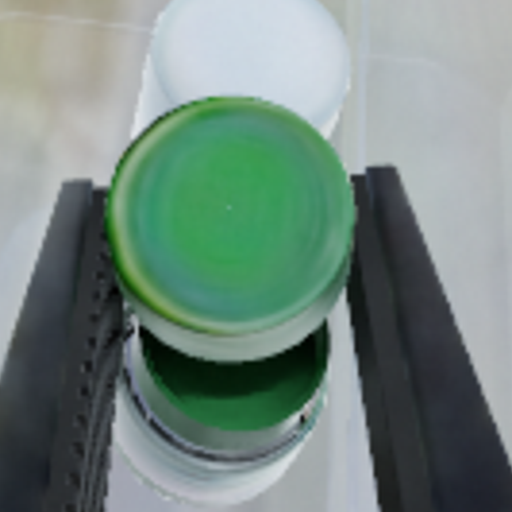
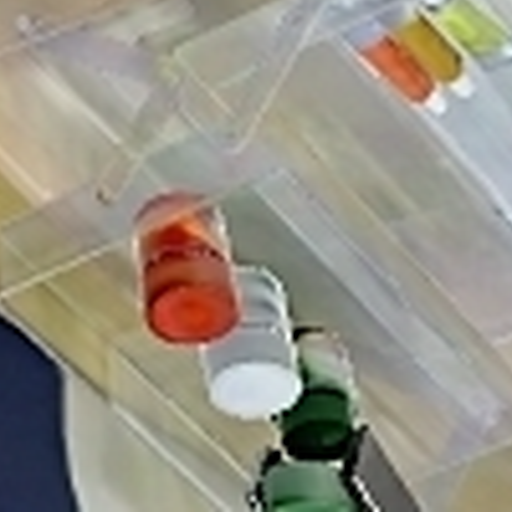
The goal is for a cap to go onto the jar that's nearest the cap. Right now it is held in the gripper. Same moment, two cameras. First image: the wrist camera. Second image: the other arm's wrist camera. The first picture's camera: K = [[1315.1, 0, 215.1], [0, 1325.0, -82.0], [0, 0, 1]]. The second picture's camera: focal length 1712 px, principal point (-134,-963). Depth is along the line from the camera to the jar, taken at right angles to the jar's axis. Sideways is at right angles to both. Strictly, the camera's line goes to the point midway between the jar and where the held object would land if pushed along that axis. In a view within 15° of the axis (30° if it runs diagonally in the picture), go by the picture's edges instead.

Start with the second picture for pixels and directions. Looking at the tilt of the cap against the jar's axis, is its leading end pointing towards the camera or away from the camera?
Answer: Towards

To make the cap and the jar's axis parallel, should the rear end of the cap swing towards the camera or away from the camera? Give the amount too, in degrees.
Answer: Towards, 10°

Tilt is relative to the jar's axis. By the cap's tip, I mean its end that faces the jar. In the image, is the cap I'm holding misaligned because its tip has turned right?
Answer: Yes

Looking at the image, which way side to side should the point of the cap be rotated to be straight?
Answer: Left

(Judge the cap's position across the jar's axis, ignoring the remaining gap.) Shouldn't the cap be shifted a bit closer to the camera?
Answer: No

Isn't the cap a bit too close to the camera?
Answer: Yes

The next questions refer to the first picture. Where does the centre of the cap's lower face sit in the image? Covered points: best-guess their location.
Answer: (231,238)

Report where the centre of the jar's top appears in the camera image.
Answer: (235,331)

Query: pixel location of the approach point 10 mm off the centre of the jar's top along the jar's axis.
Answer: (247,304)

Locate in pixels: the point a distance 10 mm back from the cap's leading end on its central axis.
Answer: (229,212)

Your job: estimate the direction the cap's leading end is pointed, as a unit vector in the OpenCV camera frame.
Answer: [0.05, 0.55, 0.83]

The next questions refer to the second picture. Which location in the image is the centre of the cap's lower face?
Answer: (311,478)

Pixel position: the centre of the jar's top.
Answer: (320,441)

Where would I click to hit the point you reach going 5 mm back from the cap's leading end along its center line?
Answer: (312,496)

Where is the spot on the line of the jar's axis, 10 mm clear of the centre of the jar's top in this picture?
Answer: (327,473)

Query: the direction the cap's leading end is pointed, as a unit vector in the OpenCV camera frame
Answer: [0.10, -0.56, 0.82]

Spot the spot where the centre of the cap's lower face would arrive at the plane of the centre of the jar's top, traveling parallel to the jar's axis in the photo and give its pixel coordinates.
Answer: (302,435)

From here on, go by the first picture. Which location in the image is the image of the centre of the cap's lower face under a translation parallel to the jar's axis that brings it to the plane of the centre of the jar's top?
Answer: (216,278)

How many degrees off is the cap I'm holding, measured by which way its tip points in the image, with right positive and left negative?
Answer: 9°

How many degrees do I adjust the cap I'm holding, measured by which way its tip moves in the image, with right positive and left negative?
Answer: -9°
